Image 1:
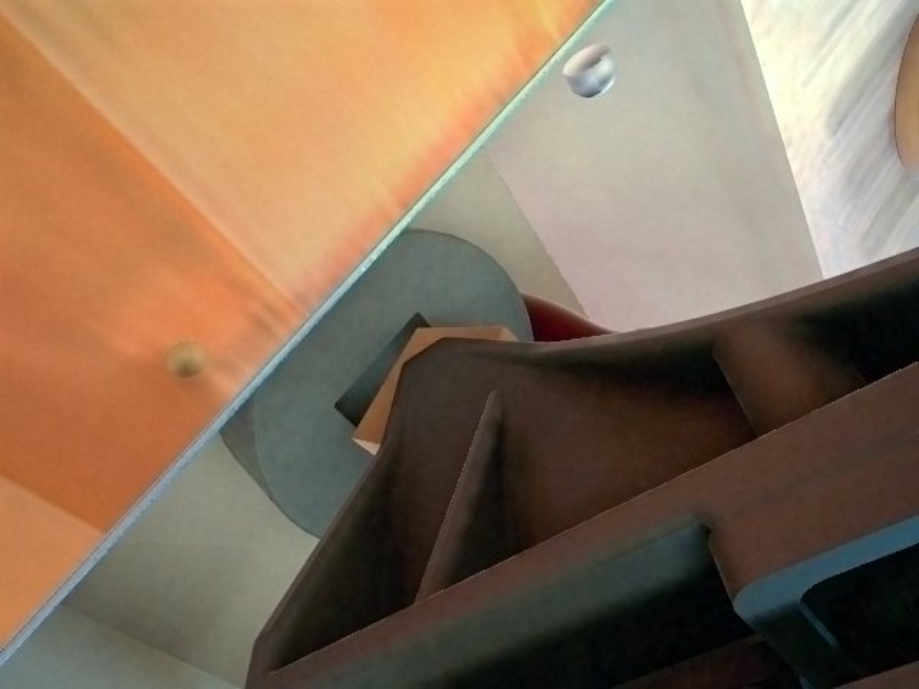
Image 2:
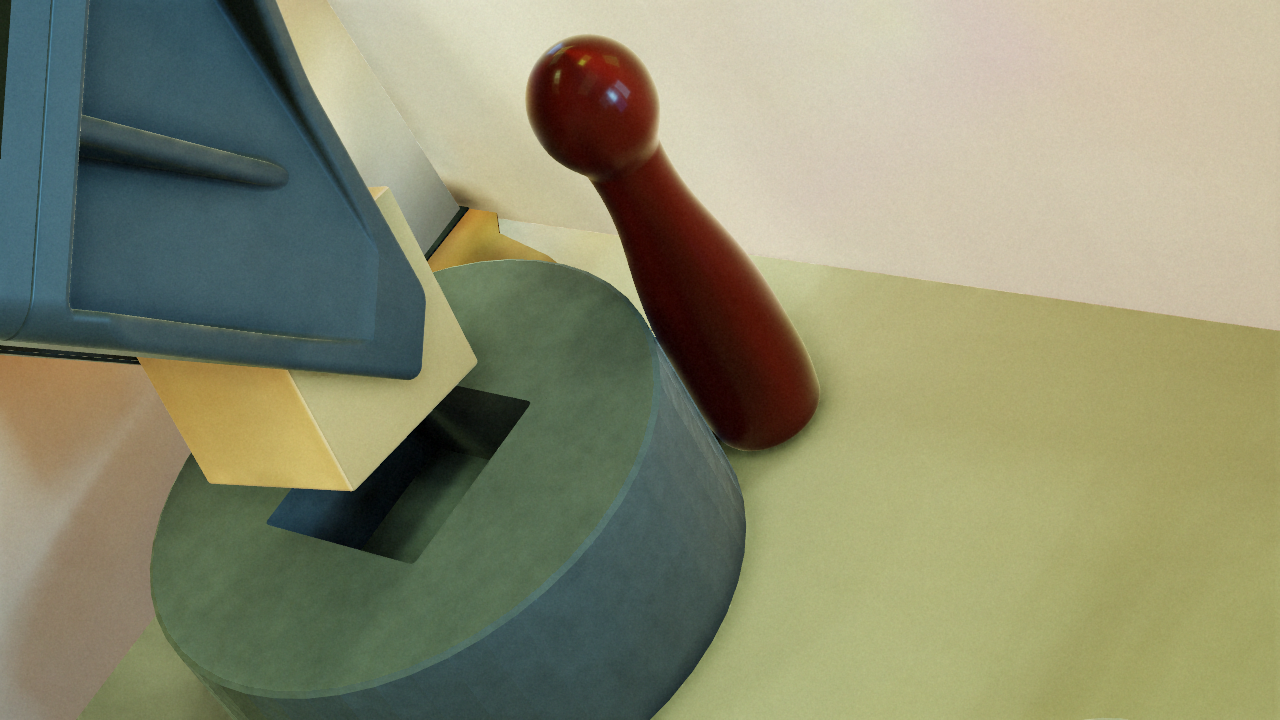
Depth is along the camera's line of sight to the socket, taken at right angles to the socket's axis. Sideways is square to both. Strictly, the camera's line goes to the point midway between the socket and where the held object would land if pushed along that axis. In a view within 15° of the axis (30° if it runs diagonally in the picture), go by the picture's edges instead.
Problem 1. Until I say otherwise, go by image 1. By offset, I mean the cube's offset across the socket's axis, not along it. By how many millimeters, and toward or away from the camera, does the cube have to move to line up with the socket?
2 mm away from the camera.
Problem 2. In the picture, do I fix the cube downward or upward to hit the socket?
Fix it upward in the picture.
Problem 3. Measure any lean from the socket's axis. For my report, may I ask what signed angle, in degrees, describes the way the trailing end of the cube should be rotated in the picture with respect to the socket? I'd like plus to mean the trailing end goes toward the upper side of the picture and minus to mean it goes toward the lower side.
-12°
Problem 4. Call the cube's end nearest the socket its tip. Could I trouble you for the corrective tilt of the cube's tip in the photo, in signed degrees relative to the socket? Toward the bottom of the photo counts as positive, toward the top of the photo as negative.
-12°
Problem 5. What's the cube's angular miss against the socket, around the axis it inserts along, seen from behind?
5 degrees counterclockwise
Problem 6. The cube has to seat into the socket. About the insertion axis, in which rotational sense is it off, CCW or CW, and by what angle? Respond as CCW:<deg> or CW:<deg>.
CCW:5
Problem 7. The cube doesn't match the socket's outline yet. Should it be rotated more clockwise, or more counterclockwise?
It should be rotated more clockwise.
